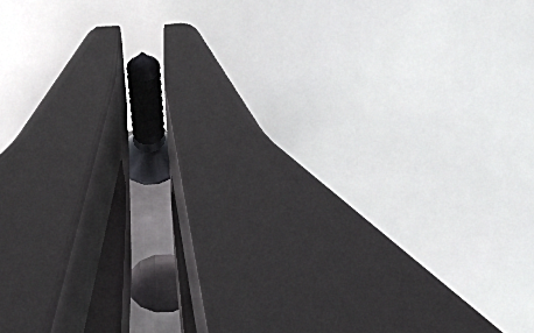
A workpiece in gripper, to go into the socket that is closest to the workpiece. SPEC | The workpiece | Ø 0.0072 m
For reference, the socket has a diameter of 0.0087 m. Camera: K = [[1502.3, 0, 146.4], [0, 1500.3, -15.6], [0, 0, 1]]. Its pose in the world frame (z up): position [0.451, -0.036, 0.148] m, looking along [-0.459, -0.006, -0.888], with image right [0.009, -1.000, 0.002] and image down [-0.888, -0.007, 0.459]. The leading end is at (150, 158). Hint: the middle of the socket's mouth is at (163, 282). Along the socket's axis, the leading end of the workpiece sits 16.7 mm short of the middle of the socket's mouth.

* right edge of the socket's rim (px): (200, 281)
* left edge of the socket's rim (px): (126, 284)
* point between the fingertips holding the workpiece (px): (145, 72)
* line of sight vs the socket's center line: 39°
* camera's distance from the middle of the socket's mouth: 17.9 cm
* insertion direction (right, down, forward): [0.03, 0.77, 0.64]
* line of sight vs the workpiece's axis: 35°
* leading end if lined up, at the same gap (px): (159, 185)
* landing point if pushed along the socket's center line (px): (155, 255)
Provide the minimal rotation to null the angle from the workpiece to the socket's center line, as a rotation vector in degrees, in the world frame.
[0, 9, -1]
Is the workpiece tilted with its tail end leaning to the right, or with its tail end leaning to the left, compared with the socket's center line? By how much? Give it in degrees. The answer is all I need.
1° left
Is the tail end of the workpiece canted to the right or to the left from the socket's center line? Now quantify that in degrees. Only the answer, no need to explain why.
1° left
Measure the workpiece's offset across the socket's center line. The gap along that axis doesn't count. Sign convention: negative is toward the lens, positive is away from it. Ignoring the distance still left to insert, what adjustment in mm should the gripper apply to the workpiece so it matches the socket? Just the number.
-4.2
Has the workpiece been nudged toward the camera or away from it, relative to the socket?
Away from it
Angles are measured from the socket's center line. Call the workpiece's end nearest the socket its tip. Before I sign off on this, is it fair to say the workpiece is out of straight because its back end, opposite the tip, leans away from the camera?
No
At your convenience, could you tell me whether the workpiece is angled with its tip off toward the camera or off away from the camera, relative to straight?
Away
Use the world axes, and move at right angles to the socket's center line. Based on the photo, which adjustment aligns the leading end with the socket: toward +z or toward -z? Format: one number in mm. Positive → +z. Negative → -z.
4.1
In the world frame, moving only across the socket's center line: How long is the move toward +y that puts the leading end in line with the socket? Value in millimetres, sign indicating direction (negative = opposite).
-0.9
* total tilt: 9°
